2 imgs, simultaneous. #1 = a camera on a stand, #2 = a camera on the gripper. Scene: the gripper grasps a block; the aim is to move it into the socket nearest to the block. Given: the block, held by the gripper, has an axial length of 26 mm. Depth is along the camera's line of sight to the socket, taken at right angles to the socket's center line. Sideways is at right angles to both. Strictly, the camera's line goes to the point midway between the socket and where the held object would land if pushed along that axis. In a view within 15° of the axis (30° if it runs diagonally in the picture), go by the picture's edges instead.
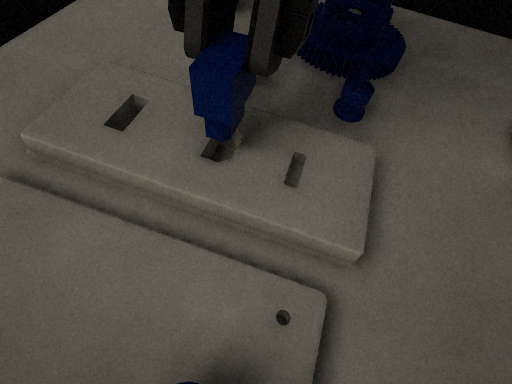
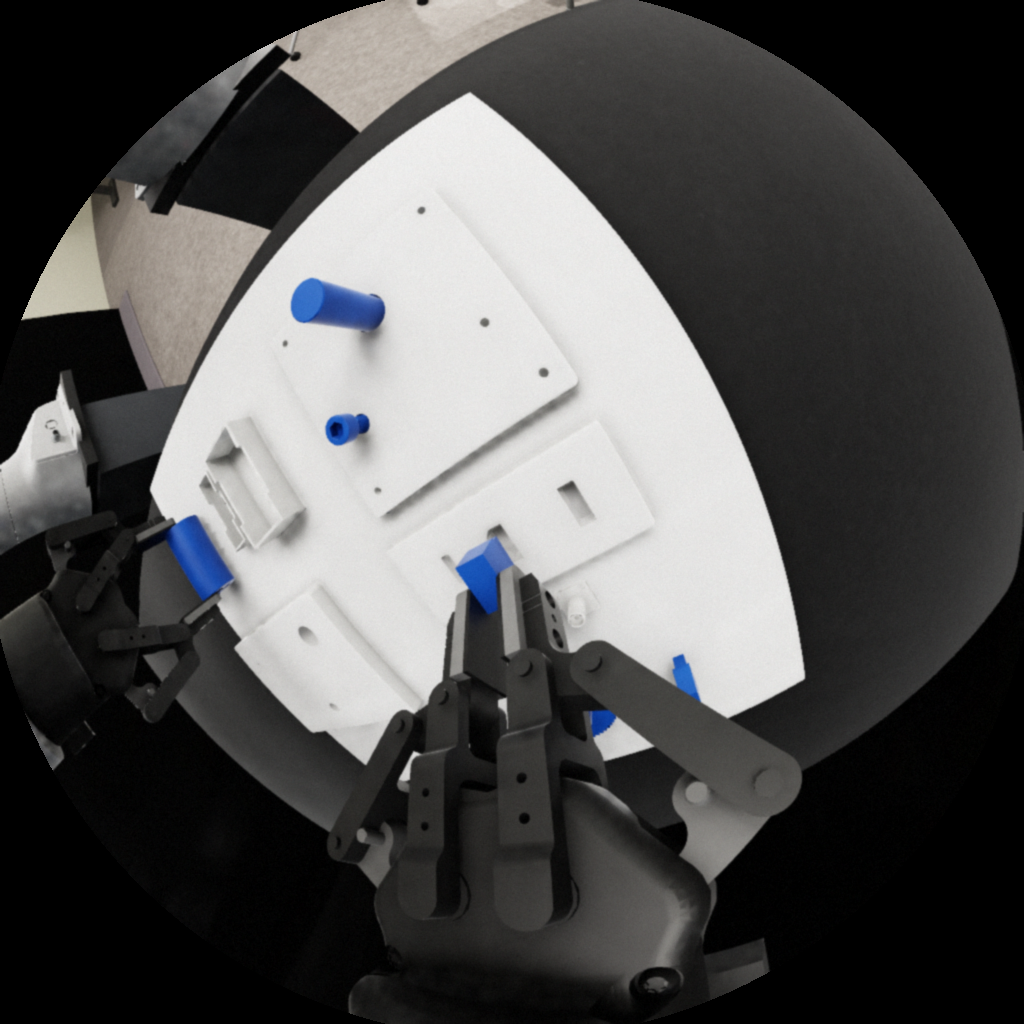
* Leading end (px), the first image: (226,123)
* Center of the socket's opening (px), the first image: (223,142)
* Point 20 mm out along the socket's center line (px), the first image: (227,96)
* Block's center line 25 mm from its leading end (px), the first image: (225,55)
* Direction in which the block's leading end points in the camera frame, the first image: [-0.06, 0.58, 0.82]
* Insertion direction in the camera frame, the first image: [-0.14, 0.60, 0.79]
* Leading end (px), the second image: (498,556)
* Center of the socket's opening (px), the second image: (502,546)
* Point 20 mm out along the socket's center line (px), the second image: (492,568)
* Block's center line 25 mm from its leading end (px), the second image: (485,584)
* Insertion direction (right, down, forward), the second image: [0.17, -0.34, 0.92]
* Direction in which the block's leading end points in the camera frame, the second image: [0.15, -0.27, 0.95]
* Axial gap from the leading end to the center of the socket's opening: 9 mm
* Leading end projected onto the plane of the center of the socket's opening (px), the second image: (502,547)
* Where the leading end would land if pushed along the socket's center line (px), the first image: (225,141)
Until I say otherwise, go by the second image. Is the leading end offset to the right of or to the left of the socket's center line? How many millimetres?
0 mm
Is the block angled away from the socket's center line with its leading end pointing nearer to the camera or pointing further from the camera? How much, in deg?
Further, 4.7°
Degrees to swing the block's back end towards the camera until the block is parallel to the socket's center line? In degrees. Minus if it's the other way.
-4.7
